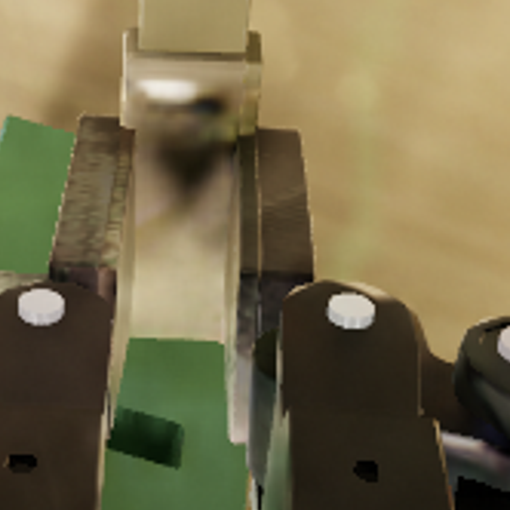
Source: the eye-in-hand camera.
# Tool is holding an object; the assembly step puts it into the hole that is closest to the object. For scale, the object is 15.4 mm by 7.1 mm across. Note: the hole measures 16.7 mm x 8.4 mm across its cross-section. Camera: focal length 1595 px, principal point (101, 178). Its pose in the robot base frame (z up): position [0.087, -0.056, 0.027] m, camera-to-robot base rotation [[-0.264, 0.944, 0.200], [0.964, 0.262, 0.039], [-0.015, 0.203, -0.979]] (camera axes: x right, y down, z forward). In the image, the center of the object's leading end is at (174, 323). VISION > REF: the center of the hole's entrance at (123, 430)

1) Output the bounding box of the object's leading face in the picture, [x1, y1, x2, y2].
[114, 302, 235, 345]

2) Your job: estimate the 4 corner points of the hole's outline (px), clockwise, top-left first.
(69, 392), (185, 424), (179, 469), (59, 436)

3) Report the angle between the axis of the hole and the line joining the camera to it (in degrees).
44.0

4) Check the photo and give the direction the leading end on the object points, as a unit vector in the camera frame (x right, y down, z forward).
[-0.02, 0.77, 0.64]

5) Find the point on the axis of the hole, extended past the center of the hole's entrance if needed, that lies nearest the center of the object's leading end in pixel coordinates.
(162, 329)

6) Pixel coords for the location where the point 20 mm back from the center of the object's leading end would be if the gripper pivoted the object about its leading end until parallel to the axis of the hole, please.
(219, 209)

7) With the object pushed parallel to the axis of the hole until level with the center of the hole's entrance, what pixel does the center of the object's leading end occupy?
(135, 424)

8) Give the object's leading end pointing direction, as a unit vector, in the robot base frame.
[0.86, 0.21, -0.47]

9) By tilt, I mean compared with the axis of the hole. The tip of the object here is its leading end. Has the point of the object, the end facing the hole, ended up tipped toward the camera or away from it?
Away from it

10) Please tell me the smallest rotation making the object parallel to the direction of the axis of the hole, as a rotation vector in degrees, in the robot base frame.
[-6, -2, -12]

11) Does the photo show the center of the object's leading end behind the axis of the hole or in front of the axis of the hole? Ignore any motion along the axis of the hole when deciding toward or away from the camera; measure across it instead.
Behind

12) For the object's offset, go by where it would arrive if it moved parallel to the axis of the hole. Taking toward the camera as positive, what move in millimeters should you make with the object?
1.9 mm

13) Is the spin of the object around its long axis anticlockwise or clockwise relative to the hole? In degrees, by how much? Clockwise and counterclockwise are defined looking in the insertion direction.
6.5° anticlockwise

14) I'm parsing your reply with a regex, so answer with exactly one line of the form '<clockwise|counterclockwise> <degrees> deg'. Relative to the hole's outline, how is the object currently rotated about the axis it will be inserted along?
counterclockwise 6.5 deg

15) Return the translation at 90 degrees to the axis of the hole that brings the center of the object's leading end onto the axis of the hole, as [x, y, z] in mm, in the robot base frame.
[0.7, -1.5, 1.5]

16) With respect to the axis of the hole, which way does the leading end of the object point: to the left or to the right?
Right

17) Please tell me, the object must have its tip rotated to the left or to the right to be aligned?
To the left.

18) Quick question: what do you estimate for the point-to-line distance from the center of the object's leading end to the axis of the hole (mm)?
2.3
